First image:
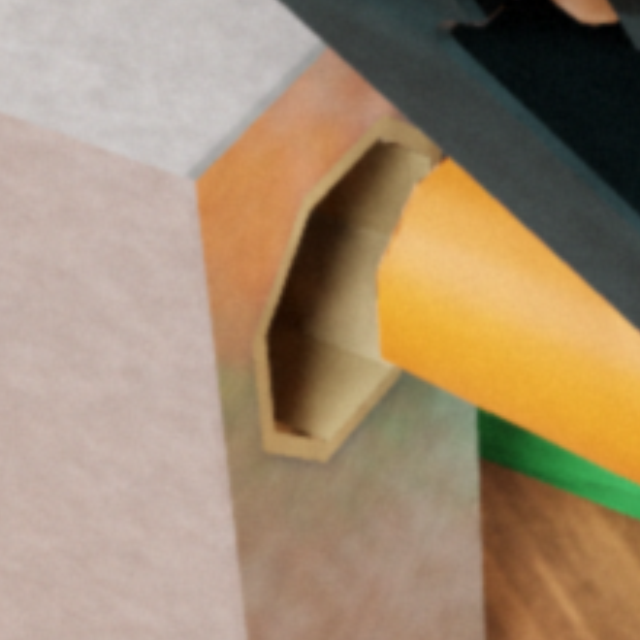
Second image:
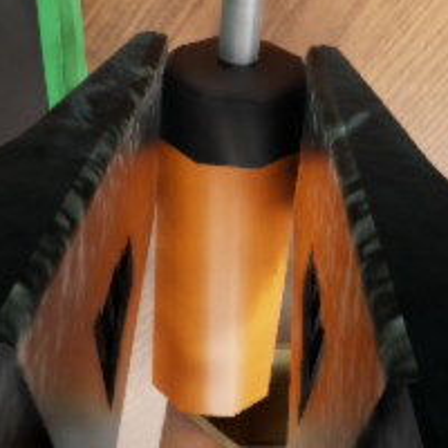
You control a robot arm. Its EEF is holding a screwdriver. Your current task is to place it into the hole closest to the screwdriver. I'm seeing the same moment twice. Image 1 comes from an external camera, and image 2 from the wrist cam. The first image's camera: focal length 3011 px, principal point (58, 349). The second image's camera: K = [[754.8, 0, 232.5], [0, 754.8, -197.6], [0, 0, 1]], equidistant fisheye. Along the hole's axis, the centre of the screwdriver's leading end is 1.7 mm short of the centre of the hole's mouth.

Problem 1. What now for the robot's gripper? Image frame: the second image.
Swing the screwdriver's back end 6 degrees left, pivoting on its leading end. Move the screwdriver 9.2 mm right and 3.0 mm toward the camera. Then guide it straight in.
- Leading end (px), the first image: (443, 246)
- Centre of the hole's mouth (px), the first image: (353, 292)
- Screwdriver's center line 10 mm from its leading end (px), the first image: (558, 299)
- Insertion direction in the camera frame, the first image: [-0.80, -0.32, 0.50]
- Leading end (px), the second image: (211, 378)
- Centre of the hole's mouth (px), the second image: (269, 395)
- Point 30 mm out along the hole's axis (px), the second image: (268, 266)
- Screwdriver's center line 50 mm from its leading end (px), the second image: (232, 130)
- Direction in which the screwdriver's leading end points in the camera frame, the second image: [-0.07, 0.99, 0.09]
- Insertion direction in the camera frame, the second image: [0.03, 0.99, 0.11]
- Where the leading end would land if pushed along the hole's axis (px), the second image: (211, 384)
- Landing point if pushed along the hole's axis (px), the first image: (423, 239)
